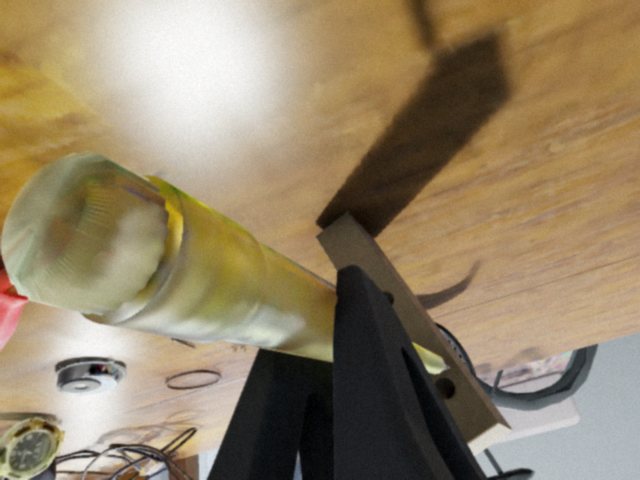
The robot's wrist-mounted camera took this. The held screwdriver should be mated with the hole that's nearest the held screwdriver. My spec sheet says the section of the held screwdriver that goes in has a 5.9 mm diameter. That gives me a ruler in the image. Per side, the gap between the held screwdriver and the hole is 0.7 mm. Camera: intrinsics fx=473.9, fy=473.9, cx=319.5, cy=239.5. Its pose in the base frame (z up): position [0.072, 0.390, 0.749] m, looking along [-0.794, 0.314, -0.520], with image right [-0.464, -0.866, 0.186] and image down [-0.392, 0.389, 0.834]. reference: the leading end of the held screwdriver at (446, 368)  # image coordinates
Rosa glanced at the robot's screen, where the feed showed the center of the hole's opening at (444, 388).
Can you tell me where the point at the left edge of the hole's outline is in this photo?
(433, 389)
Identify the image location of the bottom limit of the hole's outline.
(445, 399)
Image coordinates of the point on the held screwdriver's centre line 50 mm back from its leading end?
(401, 351)
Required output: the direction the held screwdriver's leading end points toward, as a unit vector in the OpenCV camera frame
[0.45, 0.31, 0.84]
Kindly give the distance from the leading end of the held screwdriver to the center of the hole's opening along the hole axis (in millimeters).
1.4 mm
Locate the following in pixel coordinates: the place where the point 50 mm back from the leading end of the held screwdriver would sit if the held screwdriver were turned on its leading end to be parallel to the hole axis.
(396, 333)
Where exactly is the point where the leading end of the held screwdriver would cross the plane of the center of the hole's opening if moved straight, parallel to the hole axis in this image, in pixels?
(447, 369)
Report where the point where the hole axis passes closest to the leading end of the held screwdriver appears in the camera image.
(443, 387)
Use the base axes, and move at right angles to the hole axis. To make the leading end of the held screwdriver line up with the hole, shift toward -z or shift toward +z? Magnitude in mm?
+z, 5.6 mm
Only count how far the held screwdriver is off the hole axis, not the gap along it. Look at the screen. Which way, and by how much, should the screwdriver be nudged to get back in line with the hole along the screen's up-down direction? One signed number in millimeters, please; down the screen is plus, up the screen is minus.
+6.1 mm
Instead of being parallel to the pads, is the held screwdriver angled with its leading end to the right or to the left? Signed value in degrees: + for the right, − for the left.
0
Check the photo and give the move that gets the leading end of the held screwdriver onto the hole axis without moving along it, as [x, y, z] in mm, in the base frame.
[0.0, 3.0, 5.6]
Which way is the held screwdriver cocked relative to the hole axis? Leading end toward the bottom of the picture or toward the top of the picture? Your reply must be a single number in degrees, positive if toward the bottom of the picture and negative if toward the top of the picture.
-5
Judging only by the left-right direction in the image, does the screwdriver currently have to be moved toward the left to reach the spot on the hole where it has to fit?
Yes
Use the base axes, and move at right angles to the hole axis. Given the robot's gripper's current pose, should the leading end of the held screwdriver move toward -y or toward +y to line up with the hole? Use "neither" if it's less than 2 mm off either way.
+y
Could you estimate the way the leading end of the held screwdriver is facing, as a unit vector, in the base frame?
[-1.00, 0.00, -0.09]
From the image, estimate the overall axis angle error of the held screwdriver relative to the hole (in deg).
5 degrees
